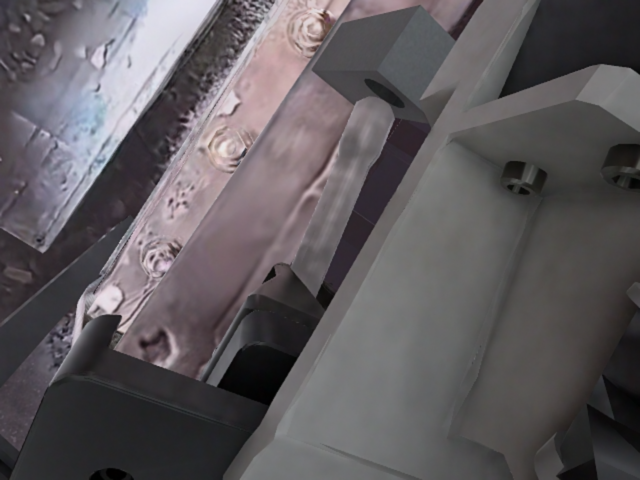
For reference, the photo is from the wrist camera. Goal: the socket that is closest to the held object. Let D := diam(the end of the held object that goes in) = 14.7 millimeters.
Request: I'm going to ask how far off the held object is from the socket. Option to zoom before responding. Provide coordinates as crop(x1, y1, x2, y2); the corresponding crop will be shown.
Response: crop(260, 40, 460, 240)
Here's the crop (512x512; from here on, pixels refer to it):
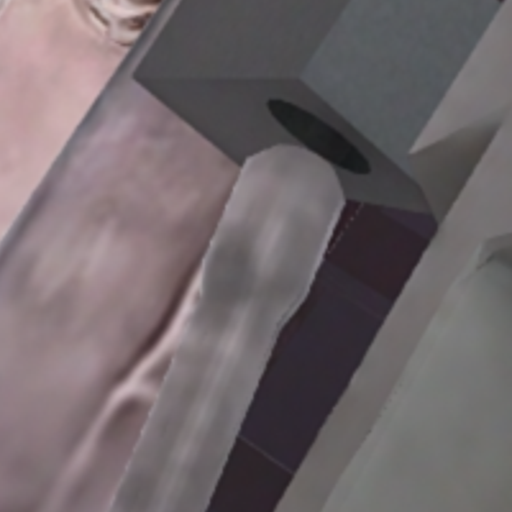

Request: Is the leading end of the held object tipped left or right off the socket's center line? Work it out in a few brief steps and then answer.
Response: Leading end at (301, 165)
30 mm back along its center line: (220, 358)
If it were straight, that would be at (180, 345)
The difference has a component of 40.0 px right
At about 7.27 px/mm, that's 40.0 / 7.27 = 5.5 mm
Its back end leans asin(5.5 / 30) = 11° that way, so its leading end points left
Final answer: left

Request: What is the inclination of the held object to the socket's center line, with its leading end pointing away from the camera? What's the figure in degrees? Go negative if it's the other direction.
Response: 14

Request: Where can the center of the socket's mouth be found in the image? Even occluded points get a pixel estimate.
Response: (318, 137)

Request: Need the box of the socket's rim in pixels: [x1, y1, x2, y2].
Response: [266, 98, 371, 174]

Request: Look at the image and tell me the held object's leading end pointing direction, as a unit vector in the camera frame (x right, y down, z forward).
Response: [0.38, -0.91, 0.15]

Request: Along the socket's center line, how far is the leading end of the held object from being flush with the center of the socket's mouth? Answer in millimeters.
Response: 5.4 mm

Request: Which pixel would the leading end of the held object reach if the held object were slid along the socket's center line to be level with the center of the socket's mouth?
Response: (324, 132)

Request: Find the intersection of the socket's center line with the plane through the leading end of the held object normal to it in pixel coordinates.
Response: (297, 169)
